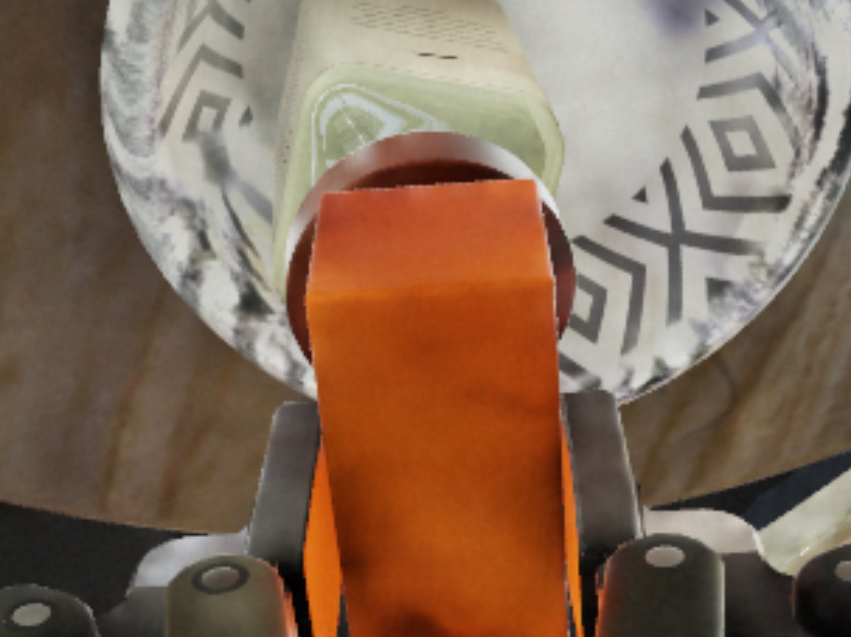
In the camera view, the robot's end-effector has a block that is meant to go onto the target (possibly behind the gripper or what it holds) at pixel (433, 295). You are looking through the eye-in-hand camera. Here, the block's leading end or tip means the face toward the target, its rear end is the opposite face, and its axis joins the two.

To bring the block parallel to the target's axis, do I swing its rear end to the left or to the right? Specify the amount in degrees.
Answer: 5° right
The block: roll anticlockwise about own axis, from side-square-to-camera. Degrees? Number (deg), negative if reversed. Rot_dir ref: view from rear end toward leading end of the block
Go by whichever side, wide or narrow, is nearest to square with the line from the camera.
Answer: 3
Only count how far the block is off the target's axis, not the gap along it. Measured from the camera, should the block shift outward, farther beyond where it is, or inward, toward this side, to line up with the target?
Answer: Inward
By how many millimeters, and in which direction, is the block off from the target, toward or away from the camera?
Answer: 3 mm away from the camera
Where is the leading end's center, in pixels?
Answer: [443, 376]
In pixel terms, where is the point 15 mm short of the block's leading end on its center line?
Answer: [445, 436]
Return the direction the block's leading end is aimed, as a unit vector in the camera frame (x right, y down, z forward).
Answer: [-0.01, -0.31, 0.95]
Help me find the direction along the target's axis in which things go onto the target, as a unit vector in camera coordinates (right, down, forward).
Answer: [-0.10, -0.29, 0.95]
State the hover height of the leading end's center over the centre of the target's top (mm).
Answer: 18
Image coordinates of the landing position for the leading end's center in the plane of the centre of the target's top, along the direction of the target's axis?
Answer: [431, 314]
